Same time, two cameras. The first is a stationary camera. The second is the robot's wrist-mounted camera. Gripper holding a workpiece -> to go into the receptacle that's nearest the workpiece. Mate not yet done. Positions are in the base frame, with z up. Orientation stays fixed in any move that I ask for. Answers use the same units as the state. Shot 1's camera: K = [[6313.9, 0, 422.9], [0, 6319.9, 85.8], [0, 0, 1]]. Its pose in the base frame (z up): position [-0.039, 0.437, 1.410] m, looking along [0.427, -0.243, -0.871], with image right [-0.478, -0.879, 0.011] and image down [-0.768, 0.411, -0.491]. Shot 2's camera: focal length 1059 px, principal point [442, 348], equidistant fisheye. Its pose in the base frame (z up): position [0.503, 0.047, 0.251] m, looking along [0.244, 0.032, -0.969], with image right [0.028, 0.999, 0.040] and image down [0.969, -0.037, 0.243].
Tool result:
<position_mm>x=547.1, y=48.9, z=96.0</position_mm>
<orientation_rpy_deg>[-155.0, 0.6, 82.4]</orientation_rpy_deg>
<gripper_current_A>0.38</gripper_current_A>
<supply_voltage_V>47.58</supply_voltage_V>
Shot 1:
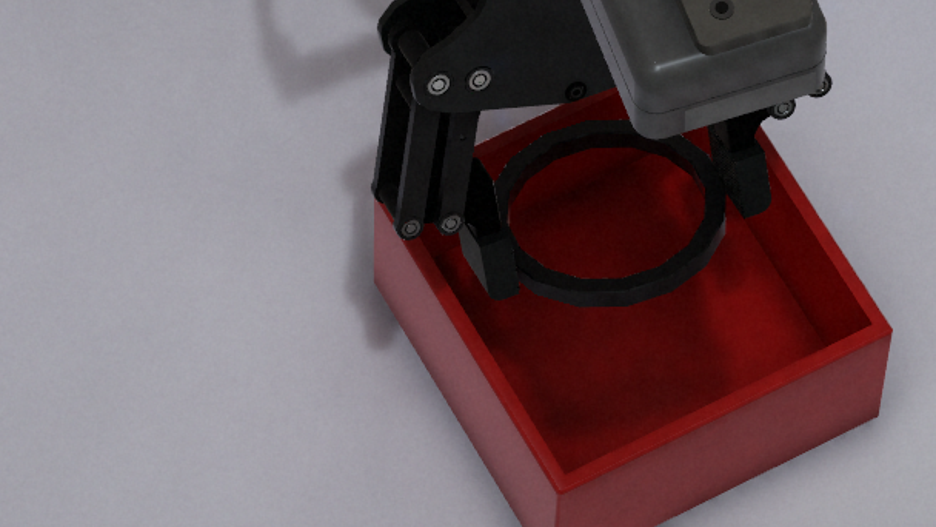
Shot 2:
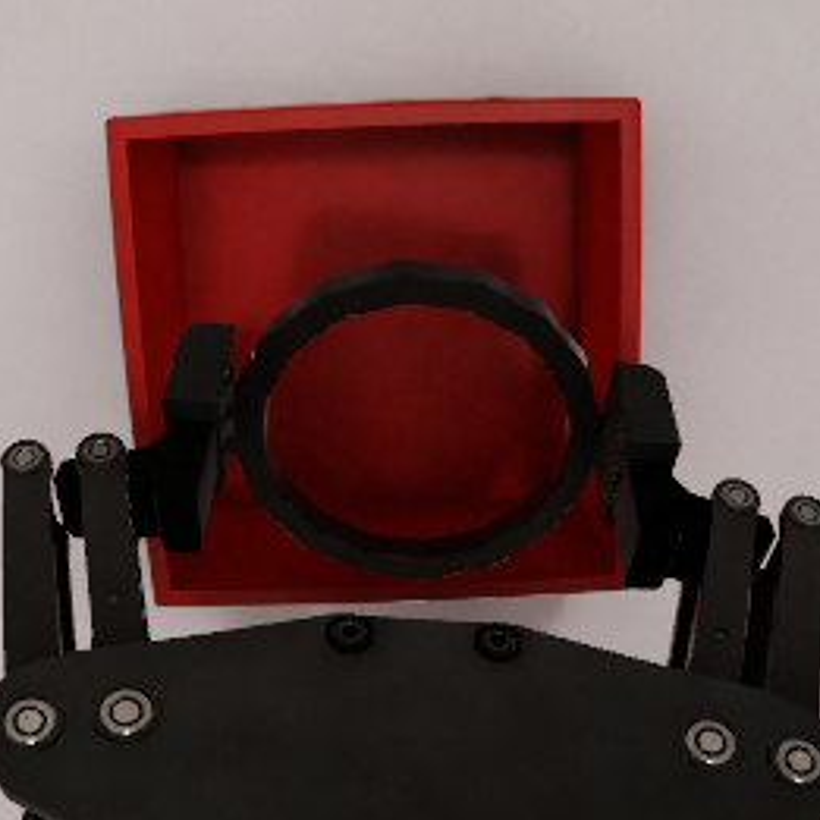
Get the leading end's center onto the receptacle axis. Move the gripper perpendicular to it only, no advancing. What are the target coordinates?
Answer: x=543.6, y=43.2, z=96.0
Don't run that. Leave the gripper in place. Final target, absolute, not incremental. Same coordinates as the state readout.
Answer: x=547.1, y=48.9, z=96.0
